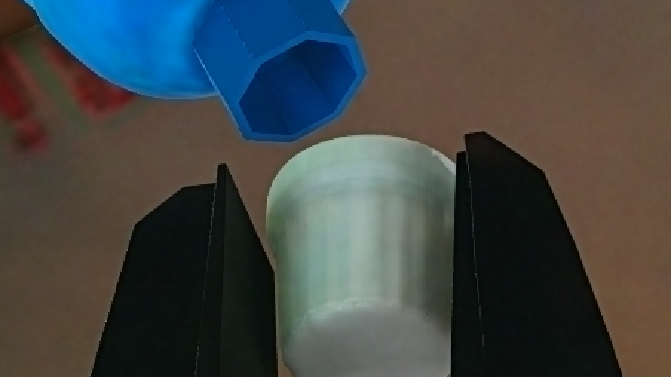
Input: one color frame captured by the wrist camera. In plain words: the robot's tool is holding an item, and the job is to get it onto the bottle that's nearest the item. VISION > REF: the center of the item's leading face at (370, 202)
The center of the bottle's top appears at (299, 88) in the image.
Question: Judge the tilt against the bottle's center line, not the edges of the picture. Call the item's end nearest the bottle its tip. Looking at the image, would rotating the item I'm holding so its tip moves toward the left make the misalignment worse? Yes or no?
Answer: No
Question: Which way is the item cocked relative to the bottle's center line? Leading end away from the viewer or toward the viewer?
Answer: Away
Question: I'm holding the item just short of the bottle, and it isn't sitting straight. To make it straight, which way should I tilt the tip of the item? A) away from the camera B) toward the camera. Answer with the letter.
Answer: B
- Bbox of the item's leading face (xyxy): [267, 129, 474, 266]
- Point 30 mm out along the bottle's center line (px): (403, 250)
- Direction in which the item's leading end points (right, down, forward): [0.01, -0.75, 0.66]
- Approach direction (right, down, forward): [-0.45, -0.71, 0.54]
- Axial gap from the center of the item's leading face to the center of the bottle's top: 21.5 mm
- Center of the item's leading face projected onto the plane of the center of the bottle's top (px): (298, 89)
